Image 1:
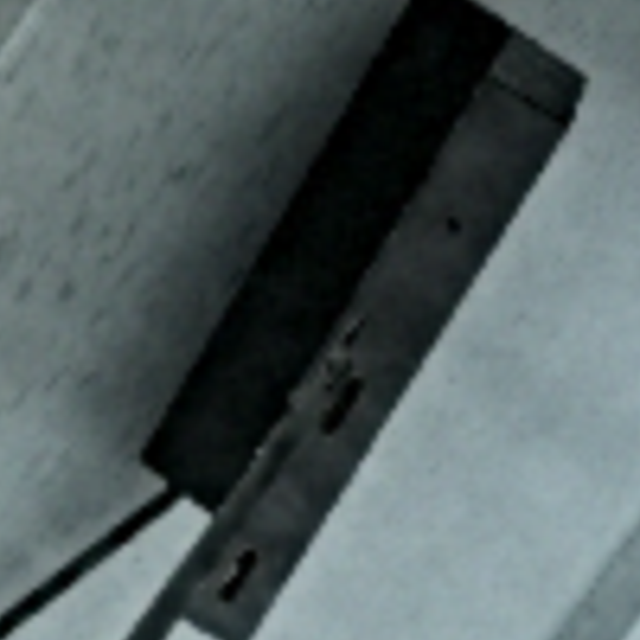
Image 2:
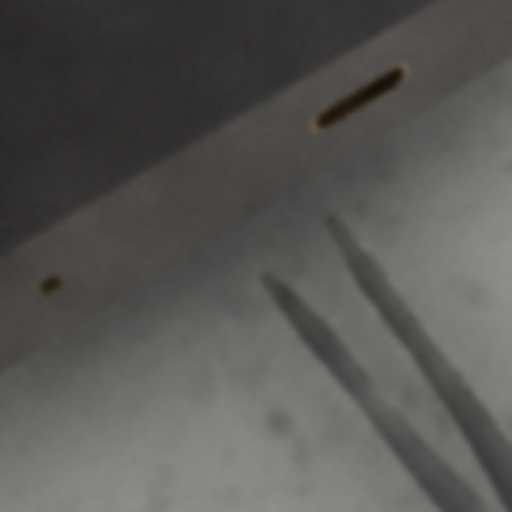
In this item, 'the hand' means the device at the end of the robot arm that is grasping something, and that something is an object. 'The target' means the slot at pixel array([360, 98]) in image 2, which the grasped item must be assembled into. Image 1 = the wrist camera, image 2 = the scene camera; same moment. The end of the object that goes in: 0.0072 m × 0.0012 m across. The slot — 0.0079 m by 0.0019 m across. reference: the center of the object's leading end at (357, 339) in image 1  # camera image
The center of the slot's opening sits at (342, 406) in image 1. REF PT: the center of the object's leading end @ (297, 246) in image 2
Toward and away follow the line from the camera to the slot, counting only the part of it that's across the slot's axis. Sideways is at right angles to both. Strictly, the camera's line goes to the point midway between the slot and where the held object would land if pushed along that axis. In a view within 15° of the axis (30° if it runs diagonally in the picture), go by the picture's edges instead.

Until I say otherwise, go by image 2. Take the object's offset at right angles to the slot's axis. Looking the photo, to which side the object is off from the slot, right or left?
Left
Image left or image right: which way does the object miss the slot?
Image left
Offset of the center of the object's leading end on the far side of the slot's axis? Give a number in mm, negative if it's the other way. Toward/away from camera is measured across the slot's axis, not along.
0.1
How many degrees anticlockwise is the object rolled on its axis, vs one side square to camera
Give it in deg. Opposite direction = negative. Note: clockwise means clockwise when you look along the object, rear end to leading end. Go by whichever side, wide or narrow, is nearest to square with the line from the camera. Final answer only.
5
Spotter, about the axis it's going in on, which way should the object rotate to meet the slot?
Clockwise
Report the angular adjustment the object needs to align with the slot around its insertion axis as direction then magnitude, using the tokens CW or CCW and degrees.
CW 17
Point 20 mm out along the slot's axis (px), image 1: (315, 456)
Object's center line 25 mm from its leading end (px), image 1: (316, 396)
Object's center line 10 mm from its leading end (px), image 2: (373, 344)
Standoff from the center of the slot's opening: 6.5 mm
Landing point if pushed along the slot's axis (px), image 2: (253, 189)
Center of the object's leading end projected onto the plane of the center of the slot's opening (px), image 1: (364, 325)
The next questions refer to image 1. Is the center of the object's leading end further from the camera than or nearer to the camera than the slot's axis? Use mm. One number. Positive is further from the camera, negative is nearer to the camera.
-9.9
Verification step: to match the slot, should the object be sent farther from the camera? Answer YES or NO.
YES
